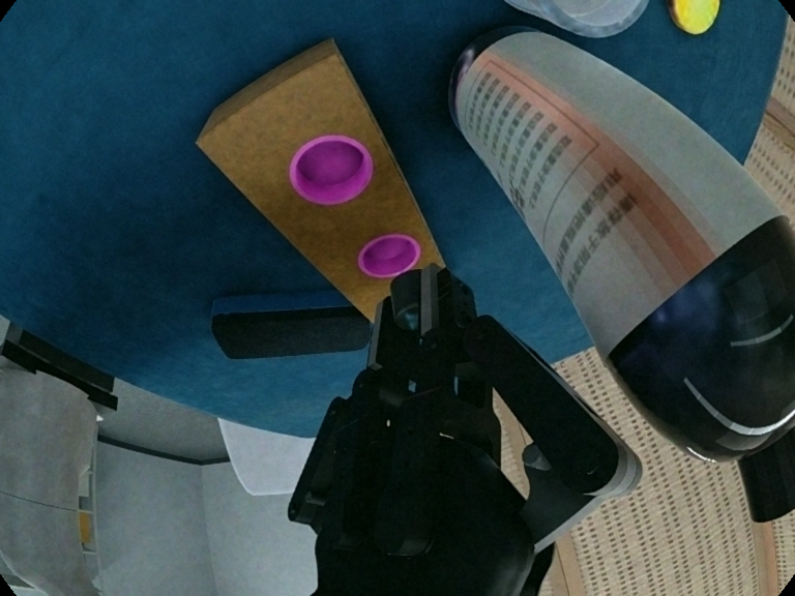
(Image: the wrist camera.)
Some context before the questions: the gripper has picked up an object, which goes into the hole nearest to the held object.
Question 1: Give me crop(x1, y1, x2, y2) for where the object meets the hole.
crop(320, 200, 450, 330)
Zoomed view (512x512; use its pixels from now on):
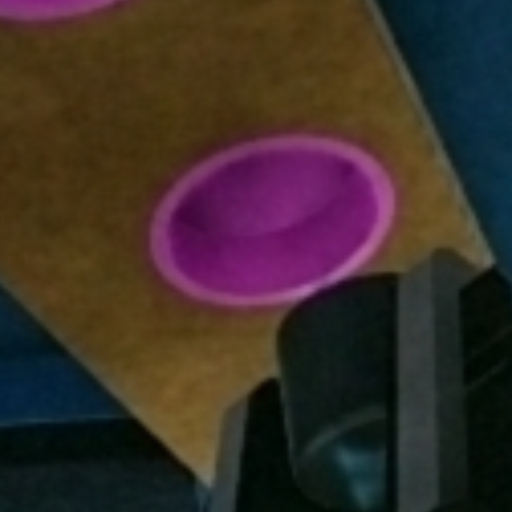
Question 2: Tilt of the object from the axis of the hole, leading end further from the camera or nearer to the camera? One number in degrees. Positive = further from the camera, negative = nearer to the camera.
1.0
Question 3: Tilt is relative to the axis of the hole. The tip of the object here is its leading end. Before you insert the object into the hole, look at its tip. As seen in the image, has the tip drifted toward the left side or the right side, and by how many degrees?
The right side, 4.8 degrees
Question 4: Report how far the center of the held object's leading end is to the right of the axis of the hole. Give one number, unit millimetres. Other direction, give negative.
7.6
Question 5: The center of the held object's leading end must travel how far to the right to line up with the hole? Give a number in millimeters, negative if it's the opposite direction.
-7.6
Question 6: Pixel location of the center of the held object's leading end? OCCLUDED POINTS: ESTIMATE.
(369, 333)
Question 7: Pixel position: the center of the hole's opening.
(273, 226)
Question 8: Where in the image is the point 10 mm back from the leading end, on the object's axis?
(383, 404)
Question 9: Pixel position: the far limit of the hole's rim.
(293, 289)
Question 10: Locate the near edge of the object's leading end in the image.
(355, 275)
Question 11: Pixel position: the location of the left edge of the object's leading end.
(275, 354)
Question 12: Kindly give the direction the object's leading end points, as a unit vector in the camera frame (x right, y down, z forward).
[-0.13, -0.82, 0.56]
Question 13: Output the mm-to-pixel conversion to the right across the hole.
7.8
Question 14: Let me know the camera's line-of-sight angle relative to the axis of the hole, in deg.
49.5°
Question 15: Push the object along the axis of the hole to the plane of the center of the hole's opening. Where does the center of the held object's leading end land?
(327, 198)
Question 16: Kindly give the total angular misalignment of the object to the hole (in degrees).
4.9°
